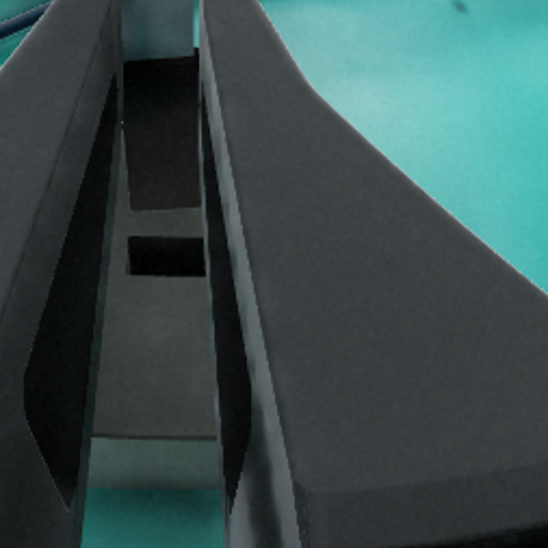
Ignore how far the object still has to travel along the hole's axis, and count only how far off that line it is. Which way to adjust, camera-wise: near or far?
Far.
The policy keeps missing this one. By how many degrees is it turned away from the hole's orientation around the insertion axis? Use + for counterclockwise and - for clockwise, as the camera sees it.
6°
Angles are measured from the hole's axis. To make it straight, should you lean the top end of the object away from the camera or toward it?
toward
